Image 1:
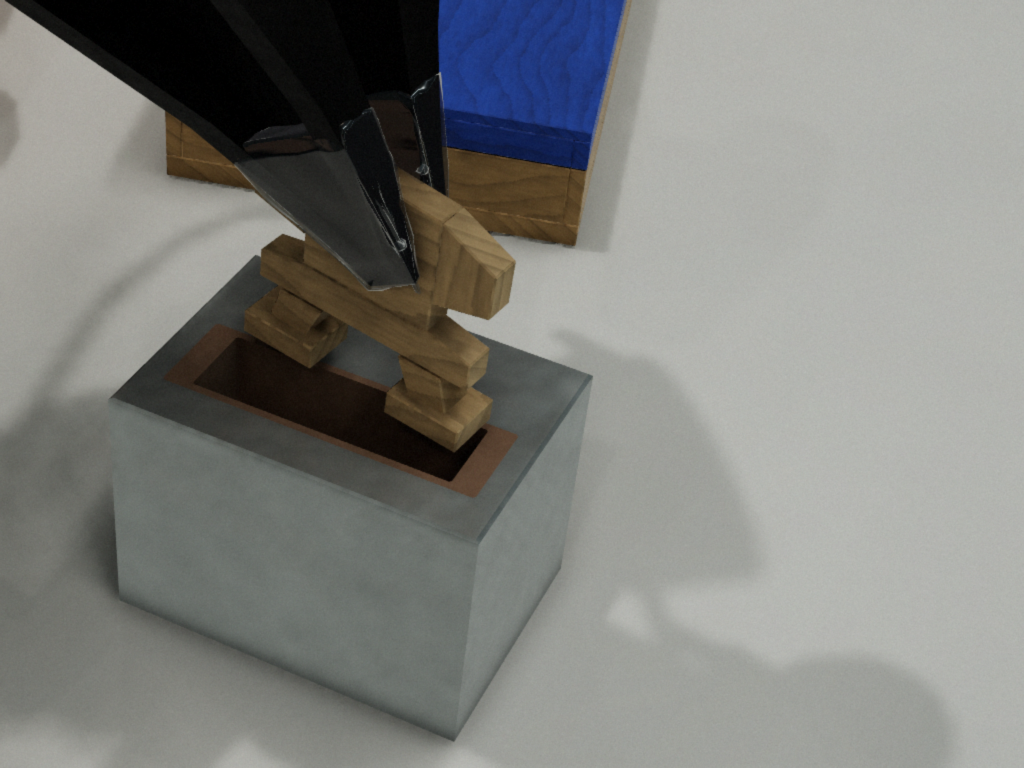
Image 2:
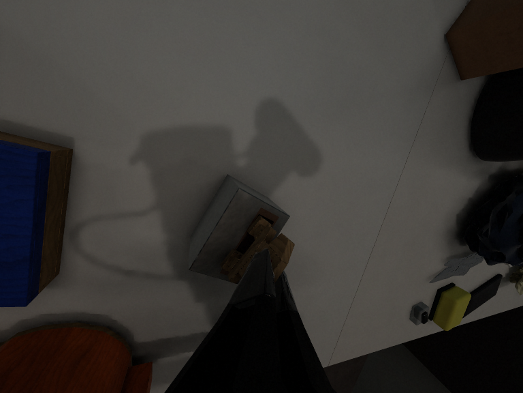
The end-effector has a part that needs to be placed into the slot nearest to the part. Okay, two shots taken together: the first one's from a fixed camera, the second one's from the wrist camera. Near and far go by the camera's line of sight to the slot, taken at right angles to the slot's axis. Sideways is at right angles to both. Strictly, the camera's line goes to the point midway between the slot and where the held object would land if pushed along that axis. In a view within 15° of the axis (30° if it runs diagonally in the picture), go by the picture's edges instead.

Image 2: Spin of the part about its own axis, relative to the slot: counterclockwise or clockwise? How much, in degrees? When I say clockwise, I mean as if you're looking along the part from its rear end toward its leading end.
clockwise, 9.1°
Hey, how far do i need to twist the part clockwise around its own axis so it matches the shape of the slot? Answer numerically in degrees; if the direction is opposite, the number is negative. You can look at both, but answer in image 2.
-9.1
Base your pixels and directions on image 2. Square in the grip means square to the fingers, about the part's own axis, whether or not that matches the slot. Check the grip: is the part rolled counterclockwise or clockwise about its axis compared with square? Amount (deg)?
counterclockwise, 0.5°
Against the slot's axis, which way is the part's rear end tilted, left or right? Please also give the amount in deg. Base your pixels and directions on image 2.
right, 4.1°
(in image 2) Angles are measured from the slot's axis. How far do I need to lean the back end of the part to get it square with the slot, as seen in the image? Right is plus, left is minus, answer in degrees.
-4.1°
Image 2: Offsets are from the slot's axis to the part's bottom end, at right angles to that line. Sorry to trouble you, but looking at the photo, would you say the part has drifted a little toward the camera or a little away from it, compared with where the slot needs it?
toward
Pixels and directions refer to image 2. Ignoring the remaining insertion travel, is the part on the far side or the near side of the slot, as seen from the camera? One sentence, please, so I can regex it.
It is on the near side.
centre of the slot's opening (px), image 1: (340, 406)
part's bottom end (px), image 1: (365, 374)
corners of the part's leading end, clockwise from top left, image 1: (242, 331), (282, 300), (490, 419), (454, 453)
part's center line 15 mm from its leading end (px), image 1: (372, 310)
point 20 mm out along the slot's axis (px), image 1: (344, 316)
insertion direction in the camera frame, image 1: [-0.10, 0.76, 0.64]
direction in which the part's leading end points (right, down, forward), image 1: [-0.13, 0.72, 0.68]
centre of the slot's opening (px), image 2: (249, 244)
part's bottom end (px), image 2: (245, 242)
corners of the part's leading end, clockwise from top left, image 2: (259, 214), (269, 222), (231, 270), (219, 264)
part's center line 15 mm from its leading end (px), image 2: (252, 253)
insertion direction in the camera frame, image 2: [-0.33, -0.29, 0.90]
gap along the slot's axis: 3.4 mm
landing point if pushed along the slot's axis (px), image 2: (244, 240)
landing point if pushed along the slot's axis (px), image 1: (364, 389)
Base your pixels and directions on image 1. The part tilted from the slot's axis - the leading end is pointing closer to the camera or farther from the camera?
farther
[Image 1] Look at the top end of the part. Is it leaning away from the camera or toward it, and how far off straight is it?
Toward the camera, 3.6 degrees
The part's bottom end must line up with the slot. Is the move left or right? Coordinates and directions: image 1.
left
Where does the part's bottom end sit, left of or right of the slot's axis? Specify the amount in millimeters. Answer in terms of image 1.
right, 4.0 mm
